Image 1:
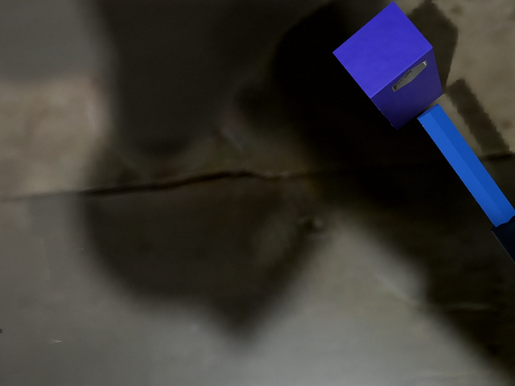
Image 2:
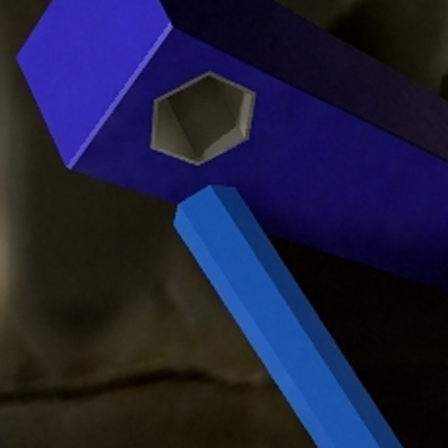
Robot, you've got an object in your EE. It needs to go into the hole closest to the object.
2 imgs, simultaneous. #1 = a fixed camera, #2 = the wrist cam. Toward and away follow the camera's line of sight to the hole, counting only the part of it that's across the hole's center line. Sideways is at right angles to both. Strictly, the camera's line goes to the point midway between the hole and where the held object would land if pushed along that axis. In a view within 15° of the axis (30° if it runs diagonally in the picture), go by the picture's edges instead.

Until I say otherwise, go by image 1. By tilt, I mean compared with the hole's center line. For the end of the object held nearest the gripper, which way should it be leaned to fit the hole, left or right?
right

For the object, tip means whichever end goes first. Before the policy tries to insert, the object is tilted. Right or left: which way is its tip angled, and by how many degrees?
Right, 4 degrees

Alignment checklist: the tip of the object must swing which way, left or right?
left

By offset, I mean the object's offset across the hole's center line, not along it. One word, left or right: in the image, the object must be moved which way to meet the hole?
right

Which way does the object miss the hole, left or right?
left

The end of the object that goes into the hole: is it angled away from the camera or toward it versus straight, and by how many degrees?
Toward the camera, 15°

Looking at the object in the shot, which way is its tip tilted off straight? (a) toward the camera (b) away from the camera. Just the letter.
a

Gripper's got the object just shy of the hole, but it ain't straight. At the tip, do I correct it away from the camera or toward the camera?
Away

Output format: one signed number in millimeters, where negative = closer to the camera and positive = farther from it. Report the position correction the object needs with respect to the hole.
4.5

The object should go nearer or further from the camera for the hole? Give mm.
Further, 4.5 mm.

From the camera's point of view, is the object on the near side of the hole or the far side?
The near side.
